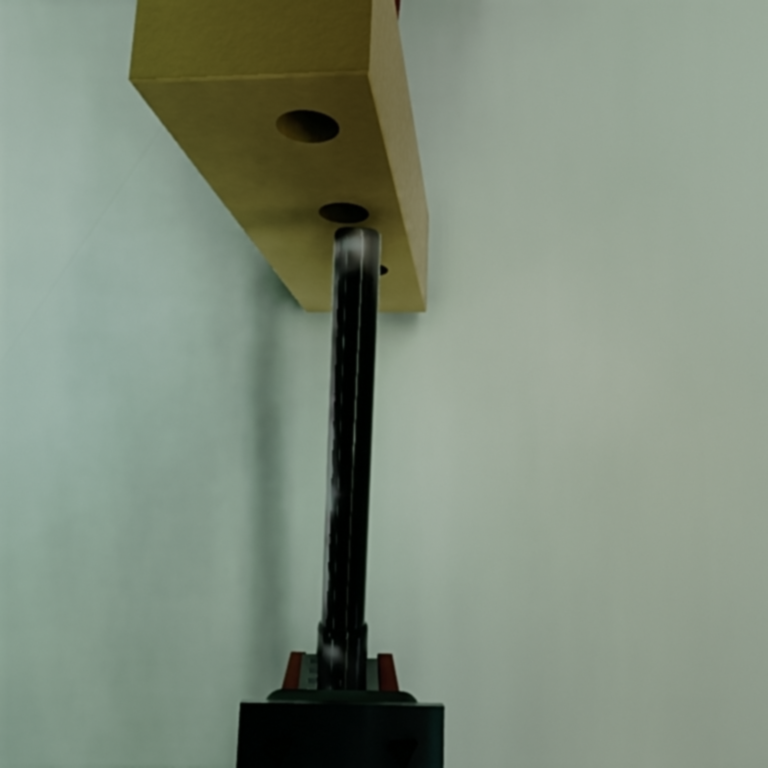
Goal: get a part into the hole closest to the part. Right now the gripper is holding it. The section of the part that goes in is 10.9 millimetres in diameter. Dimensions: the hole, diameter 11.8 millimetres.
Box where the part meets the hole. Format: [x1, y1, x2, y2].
[240, 160, 490, 410]
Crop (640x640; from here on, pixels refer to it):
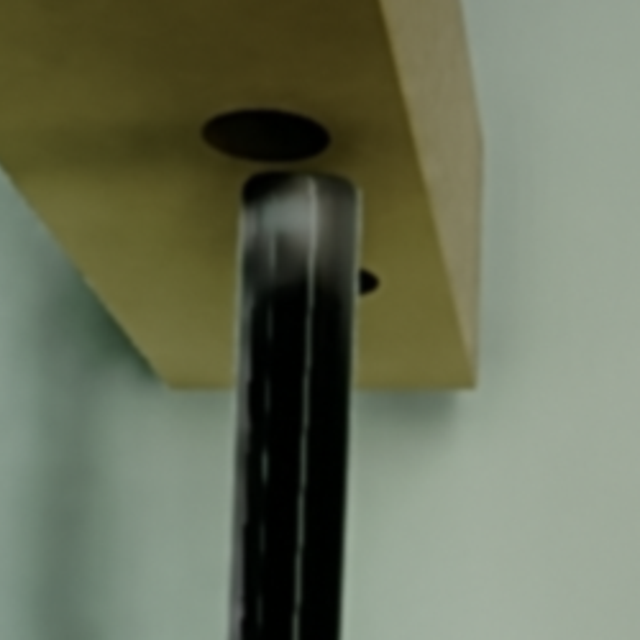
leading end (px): (301, 175)
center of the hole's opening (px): (265, 136)
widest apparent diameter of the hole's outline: 129 px
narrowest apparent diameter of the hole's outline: 52 px
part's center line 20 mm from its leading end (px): (293, 394)
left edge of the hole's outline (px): (200, 133)
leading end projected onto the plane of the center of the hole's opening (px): (303, 137)
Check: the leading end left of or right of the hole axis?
right
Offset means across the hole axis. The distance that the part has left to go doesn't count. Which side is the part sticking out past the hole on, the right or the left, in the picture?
right
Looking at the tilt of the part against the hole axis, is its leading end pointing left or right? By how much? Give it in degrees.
1° left
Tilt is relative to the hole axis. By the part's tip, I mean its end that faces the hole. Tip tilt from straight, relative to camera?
17° toward the camera.
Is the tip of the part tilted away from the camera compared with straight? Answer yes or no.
no
